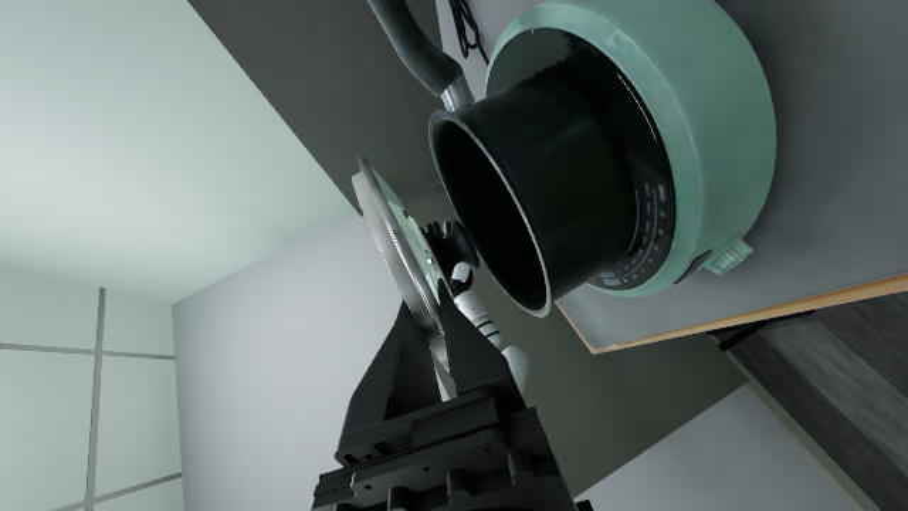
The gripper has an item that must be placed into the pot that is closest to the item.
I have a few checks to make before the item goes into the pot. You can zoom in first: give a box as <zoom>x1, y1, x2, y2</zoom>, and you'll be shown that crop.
<zoom>370, 30, 770, 430</zoom>
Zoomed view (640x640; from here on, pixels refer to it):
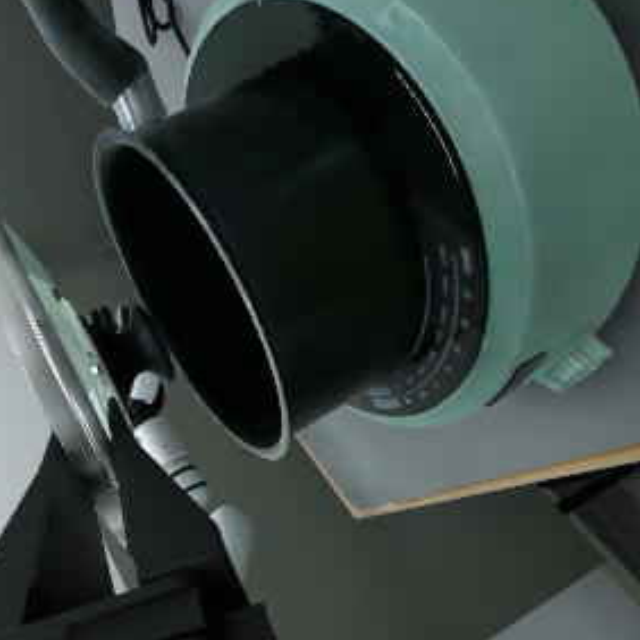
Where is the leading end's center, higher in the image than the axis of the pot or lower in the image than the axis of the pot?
lower
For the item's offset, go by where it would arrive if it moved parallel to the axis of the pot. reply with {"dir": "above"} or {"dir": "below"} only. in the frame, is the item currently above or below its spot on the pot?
{"dir": "below"}
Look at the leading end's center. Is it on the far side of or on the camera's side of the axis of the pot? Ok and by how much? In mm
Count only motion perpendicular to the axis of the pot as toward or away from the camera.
Unclear from this view: probably between 5 mm to the camera's side and 17 mm to the far side. A closer look or another angle would help.
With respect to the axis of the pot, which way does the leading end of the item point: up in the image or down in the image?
down
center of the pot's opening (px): [180, 308]
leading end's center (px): [158, 340]
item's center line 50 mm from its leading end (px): [76, 381]
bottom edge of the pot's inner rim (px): [255, 448]
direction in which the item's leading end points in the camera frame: [0.89, -0.44, 0.12]
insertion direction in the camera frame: [0.87, -0.48, 0.09]
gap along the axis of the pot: 19 mm
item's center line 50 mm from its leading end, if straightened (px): [77, 384]
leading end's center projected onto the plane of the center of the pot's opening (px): [189, 323]
